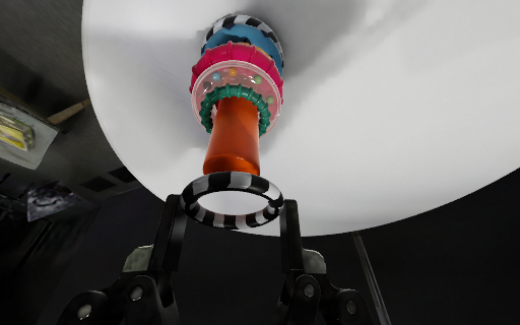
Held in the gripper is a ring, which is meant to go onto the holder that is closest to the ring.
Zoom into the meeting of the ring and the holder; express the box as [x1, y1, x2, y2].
[160, 90, 310, 240]
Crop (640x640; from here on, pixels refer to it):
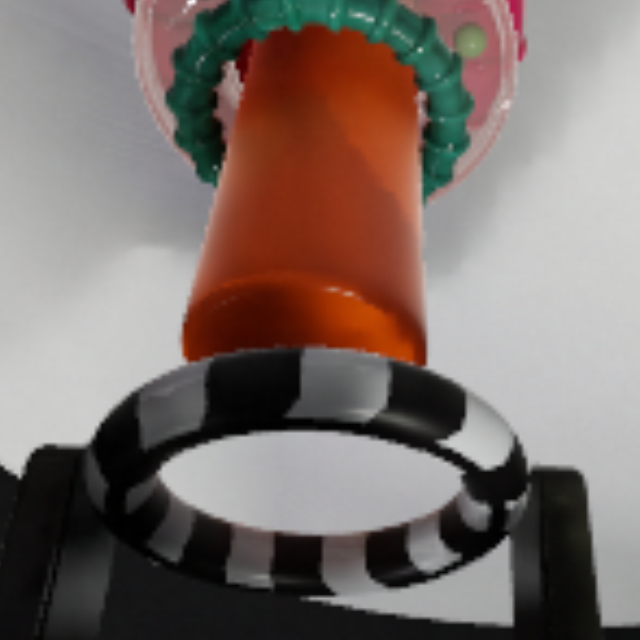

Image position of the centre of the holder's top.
(304, 366)

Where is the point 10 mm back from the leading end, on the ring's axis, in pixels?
(312, 524)

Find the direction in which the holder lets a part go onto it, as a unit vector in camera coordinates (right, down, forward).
[-0.02, -0.76, 0.65]

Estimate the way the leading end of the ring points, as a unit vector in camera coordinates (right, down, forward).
[-0.02, -0.76, 0.64]

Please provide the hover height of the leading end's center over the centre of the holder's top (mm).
19.5 mm

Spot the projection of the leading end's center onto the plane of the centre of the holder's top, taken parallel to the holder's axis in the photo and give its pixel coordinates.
(326, 352)

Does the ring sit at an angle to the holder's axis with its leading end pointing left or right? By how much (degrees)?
0°

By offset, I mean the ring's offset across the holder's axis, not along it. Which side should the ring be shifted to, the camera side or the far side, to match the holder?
The far side, 4.5 mm.

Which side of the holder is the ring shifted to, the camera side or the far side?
The camera side, 4.5 mm.
